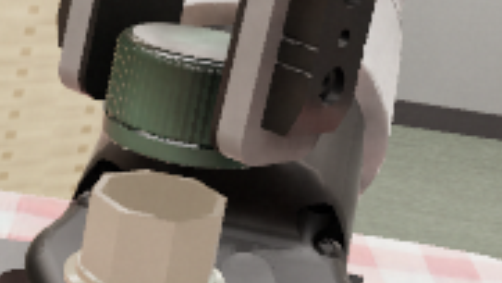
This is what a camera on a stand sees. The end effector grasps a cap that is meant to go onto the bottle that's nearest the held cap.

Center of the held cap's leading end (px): (186, 140)
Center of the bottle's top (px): (160, 194)
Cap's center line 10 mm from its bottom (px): (197, 84)
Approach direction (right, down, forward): [-0.18, 0.98, 0.10]
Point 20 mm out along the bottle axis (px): (178, 85)
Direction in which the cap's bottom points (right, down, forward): [-0.19, 0.98, 0.07]
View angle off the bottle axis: 70°
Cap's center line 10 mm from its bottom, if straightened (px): (196, 84)
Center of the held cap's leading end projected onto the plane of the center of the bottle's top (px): (175, 203)

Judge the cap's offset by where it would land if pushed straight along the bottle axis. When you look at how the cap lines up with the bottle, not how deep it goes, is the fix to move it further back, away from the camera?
Yes

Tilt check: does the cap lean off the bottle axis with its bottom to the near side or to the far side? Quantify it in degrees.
1° to the near side
